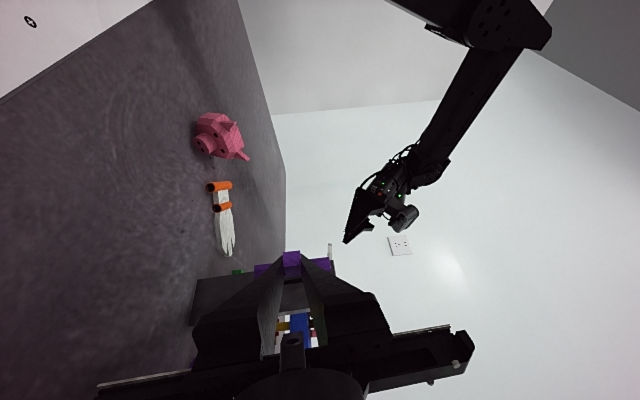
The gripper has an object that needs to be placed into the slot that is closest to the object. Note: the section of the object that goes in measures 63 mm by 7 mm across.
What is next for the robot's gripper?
Swing the object's back end 7 degrees left, pivoting on its leading end. Shift the object 8 mm left and 2 mm up in the image. Then slide it straight in.

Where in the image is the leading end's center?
[294, 279]

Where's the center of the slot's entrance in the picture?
[289, 279]

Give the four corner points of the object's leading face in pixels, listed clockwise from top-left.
[267, 281], [320, 274], [321, 278], [267, 284]

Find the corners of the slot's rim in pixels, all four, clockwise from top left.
[261, 279], [316, 271], [317, 280], [261, 288]

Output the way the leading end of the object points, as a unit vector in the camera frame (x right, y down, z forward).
[-0.08, 0.54, 0.83]

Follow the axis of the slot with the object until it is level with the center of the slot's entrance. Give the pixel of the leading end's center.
[295, 281]
